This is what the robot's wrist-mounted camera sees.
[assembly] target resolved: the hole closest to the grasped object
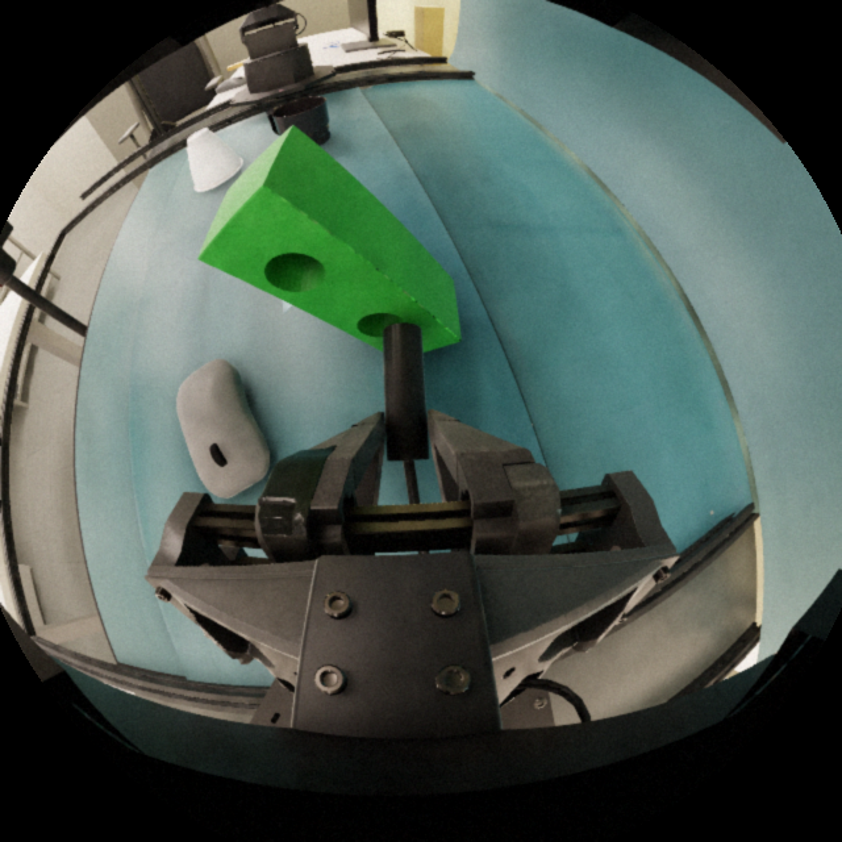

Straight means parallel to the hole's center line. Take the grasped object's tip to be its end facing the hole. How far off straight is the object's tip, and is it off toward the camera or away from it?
5°, toward the camera
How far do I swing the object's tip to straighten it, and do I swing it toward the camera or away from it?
5°, away from the camera
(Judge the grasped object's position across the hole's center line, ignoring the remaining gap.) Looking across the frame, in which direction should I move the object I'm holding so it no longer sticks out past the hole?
To the left.
